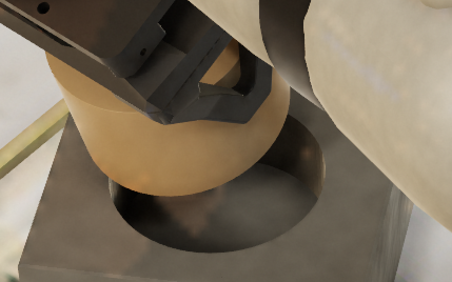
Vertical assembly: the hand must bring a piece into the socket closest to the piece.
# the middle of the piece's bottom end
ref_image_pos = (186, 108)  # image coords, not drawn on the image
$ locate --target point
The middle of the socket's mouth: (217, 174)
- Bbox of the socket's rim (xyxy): [108, 98, 325, 252]
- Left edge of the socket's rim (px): (108, 184)
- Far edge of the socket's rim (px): (209, 98)
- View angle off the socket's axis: 45°
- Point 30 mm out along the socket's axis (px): (210, 107)
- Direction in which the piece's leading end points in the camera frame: [0.22, 0.55, 0.81]
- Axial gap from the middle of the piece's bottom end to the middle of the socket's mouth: 13.2 mm
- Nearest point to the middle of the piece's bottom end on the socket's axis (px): (214, 145)
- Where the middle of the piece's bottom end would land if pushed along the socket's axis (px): (189, 137)
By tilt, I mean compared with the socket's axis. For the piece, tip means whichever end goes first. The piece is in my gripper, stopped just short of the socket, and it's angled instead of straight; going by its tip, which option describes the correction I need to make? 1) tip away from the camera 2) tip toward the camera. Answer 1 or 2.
2
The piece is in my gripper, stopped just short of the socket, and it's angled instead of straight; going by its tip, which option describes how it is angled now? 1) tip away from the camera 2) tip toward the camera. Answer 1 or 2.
1
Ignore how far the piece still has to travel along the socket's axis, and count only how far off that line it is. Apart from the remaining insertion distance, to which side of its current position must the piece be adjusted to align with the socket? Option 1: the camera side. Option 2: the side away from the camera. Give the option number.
1
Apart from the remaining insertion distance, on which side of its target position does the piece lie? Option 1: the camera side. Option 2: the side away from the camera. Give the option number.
2
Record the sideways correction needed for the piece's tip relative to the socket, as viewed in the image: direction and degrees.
Left, 11°
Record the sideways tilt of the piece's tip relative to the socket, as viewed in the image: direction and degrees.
Right, 11°
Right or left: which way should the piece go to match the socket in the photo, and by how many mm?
Right, 7.8 mm
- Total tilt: 14°
